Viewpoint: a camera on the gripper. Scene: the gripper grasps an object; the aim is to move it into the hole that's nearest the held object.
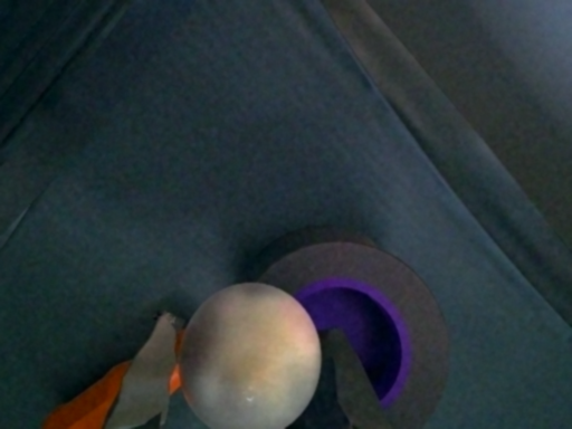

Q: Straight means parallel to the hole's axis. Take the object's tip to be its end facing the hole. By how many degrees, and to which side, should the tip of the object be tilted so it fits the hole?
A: 3.7° to the right
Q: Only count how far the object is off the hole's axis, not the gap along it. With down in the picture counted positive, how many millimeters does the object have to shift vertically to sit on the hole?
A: 3.0 mm
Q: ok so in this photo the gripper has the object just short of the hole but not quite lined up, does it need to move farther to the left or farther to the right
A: farther to the right
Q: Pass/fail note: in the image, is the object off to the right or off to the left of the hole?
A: Off to the left
